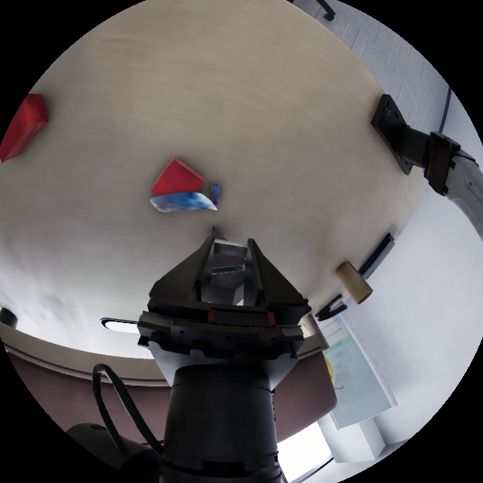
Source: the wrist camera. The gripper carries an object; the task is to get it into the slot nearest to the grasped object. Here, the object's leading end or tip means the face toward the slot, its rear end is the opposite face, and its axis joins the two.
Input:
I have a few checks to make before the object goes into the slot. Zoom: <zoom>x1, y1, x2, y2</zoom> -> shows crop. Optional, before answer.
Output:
<zoom>160, 190, 260, 290</zoom>
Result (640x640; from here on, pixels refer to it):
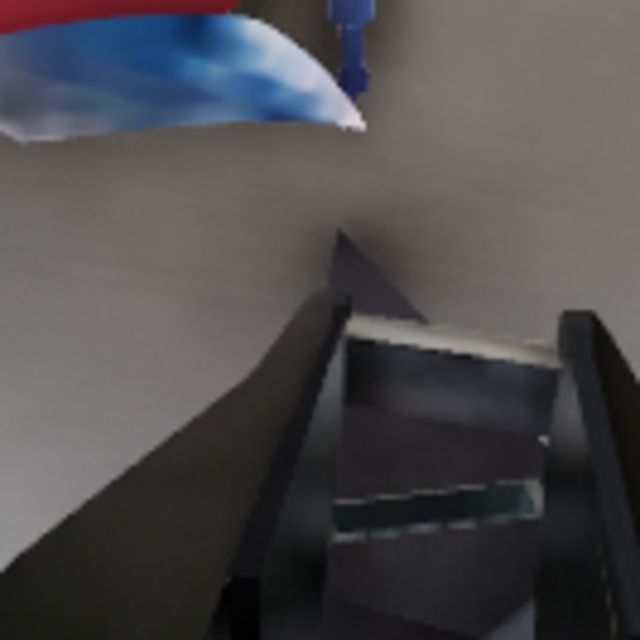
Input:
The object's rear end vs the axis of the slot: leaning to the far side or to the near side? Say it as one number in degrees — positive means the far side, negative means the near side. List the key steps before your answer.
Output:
Leading end at (448, 409)
10 mm back along its center line: (456, 347)
If it were straight, that would be at (456, 352)
The difference has a component of 5.4 px to the far side
At about 4.65 px/mm, that's 5.4 / 4.65 = 1.2 mm
Its rear end leans asin(1.2 / 10) = 7° that way, so its leading end points to the near side
Final answer: 7
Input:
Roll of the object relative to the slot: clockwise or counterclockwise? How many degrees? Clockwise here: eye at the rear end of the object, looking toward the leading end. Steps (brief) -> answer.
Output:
Across its leading end, its midline runs from (342, 392) to (555, 425)
Matched to the slot, that would run from (342, 416) to (549, 401)
So it's rolled about 22° clockwise
Final answer: Clockwise, 22 degrees
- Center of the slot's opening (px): (434, 510)
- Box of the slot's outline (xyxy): [328, 481, 539, 540]
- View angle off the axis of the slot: 44 degrees
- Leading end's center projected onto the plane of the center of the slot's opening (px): (435, 510)
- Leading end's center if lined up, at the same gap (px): (448, 409)
